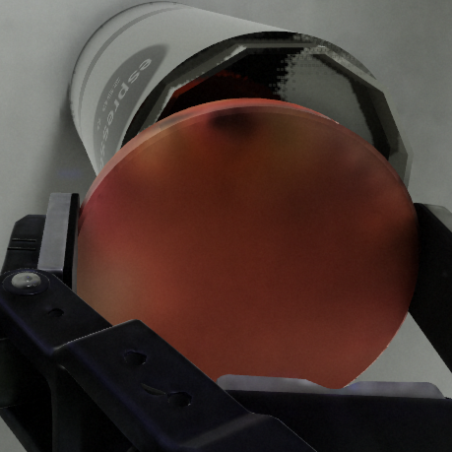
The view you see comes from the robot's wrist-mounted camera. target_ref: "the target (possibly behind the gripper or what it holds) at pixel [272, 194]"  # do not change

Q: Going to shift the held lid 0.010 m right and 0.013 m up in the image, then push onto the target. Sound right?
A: Not yet. Tilt the held lid's tail end 7° right and 2° up in the image, pivoting on its leading end. Then make that move, and push it straight on.
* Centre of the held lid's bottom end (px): [234, 261]
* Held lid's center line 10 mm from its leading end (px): [243, 281]
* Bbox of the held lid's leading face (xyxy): [70, 98, 400, 396]
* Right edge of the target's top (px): [410, 189]
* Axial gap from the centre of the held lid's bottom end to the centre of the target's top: 0.007 m
